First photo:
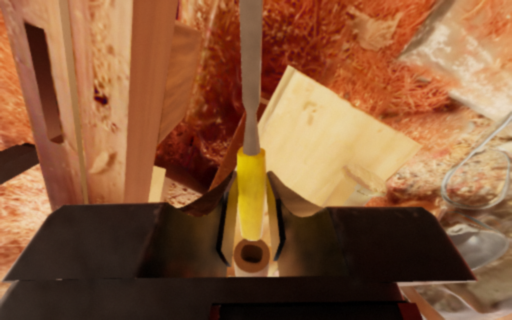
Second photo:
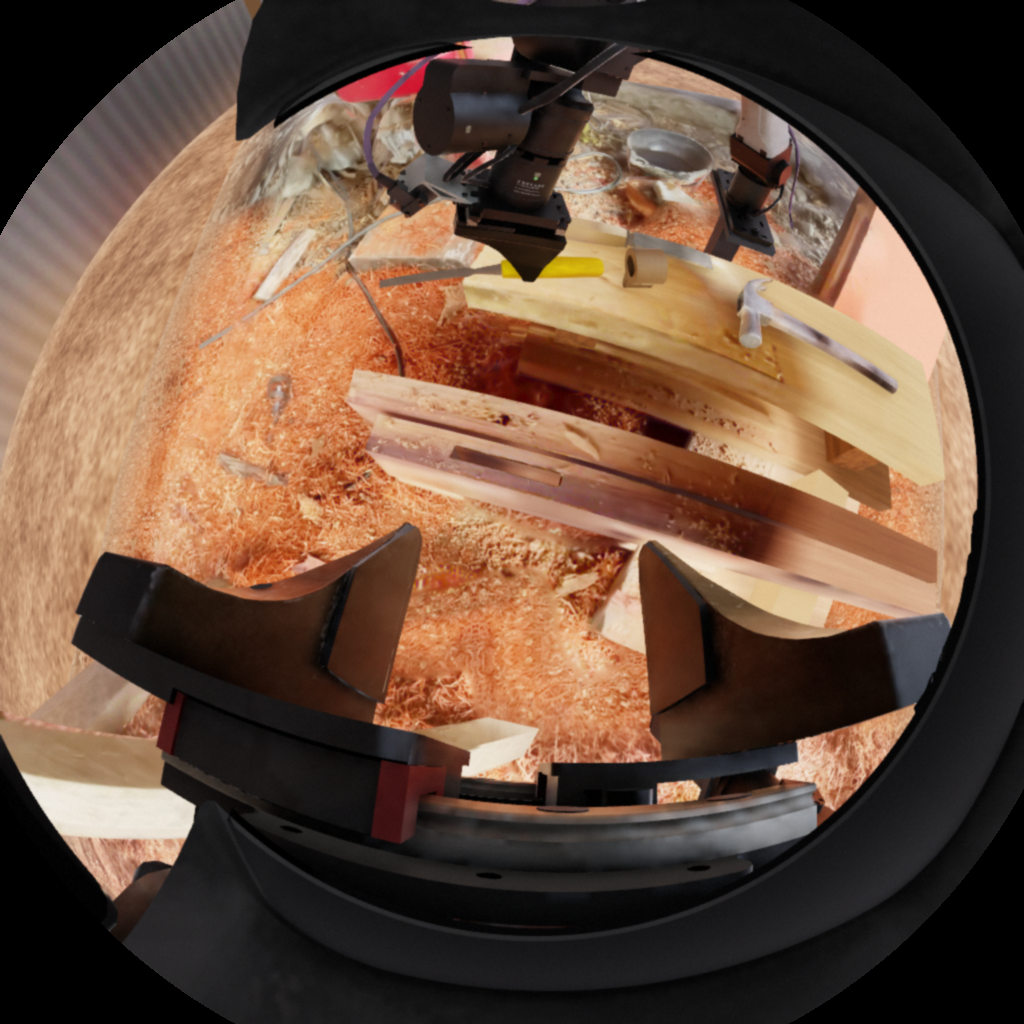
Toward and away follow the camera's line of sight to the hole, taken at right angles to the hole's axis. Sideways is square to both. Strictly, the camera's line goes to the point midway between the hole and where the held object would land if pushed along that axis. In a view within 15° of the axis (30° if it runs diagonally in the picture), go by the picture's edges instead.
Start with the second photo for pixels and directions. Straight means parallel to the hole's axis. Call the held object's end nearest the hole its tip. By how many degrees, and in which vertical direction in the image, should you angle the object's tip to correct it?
3° up

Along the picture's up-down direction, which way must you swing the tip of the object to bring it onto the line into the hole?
Upward

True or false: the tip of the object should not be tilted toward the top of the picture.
False

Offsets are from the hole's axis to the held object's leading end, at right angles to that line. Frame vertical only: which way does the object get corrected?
Toward the top

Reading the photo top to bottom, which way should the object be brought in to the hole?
Toward the top

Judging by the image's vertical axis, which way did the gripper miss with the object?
Down

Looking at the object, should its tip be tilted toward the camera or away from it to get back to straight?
toward
